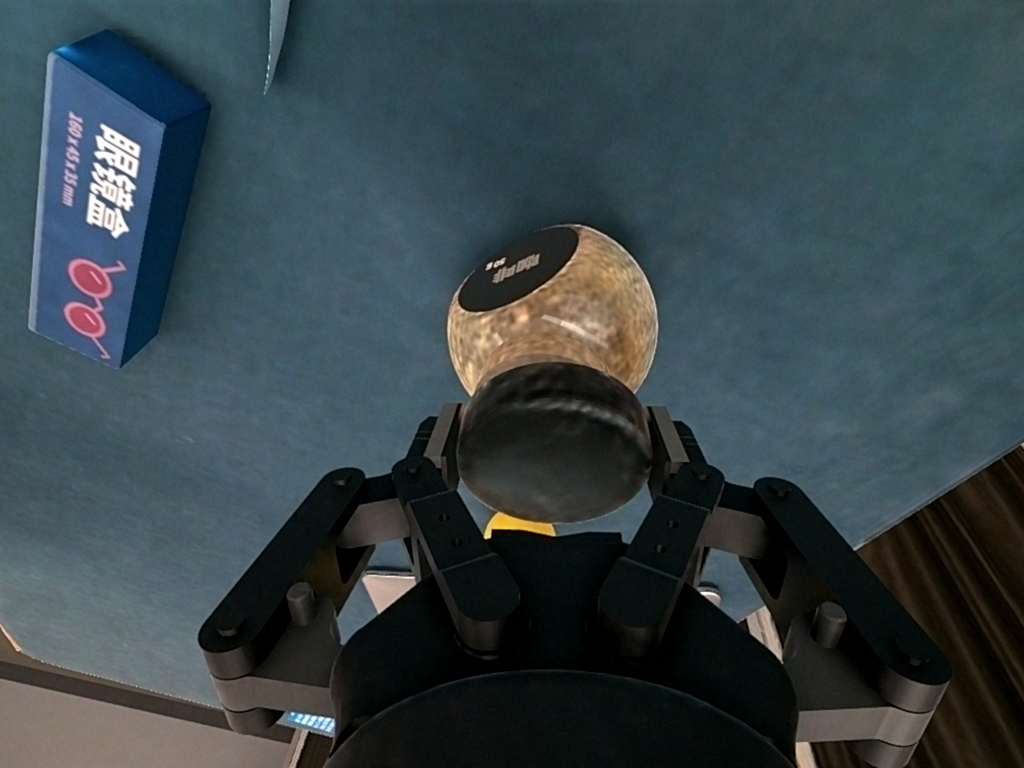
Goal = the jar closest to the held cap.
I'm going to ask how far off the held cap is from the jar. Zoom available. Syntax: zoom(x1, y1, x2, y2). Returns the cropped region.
zoom(410, 270, 720, 580)
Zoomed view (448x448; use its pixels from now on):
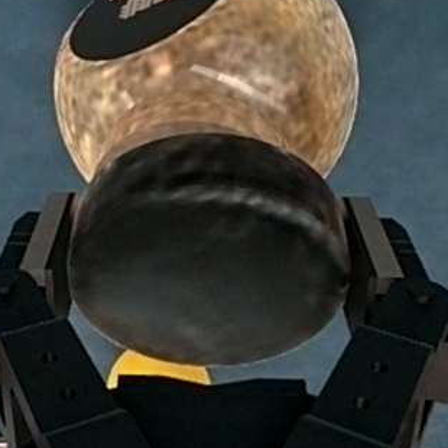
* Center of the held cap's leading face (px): (206, 235)
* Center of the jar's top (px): (192, 203)
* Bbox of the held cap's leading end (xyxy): [74, 132, 342, 317]
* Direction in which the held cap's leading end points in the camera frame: [0.05, -0.66, 0.75]
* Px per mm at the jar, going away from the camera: 2.8
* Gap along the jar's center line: 15.6 mm
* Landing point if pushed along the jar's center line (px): (209, 192)
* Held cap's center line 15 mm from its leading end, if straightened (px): (203, 282)
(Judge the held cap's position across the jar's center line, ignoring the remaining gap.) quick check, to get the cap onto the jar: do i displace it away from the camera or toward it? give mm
away from the camera, 4.4 mm
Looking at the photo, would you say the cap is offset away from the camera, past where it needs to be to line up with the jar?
No
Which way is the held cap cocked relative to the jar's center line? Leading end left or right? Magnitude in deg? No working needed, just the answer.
Left, 3 degrees
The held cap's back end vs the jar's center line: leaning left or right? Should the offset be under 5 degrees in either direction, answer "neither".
neither
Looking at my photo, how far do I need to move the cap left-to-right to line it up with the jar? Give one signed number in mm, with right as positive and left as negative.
-4.2 mm
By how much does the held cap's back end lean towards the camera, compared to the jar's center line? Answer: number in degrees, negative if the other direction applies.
-1
